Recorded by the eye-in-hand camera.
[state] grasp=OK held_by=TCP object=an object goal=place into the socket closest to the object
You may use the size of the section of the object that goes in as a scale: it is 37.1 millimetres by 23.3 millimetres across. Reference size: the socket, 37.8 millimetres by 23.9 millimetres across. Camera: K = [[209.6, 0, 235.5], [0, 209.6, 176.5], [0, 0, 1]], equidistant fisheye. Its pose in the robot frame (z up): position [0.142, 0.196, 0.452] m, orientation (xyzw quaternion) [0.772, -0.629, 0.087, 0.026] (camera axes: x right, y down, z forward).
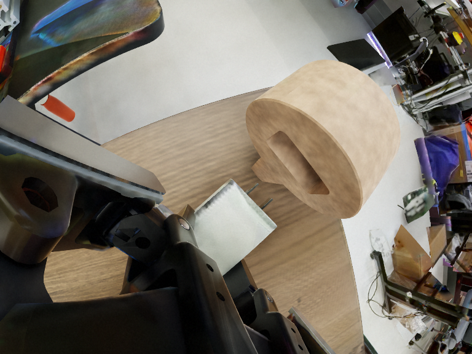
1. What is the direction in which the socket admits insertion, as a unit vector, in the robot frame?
[0.80, -0.60, 0.00]
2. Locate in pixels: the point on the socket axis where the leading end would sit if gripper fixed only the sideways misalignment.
(276, 185)
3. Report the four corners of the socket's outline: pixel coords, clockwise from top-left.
(264, 140), (281, 128), (332, 194), (307, 193)
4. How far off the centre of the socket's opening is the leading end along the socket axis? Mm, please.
14.5 mm
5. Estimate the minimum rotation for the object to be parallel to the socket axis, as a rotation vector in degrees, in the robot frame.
[3, 4, -1]
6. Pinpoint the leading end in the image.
(264, 190)
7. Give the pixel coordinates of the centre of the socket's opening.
(296, 165)
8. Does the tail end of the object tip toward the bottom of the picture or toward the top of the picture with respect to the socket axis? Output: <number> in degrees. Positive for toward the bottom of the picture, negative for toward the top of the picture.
0.1
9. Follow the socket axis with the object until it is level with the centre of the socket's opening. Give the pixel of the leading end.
(281, 174)
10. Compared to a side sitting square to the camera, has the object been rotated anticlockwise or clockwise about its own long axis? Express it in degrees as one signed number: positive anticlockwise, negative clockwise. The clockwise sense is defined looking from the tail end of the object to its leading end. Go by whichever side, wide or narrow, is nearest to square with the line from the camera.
-12.0
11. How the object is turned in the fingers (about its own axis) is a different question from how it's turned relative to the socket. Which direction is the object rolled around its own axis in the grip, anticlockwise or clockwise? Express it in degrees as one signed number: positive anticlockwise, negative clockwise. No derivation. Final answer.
6.6
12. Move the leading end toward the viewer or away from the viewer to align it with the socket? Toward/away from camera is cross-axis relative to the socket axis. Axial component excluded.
toward
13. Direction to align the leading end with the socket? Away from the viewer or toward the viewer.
toward
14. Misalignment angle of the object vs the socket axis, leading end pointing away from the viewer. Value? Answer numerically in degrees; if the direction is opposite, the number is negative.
-5.7
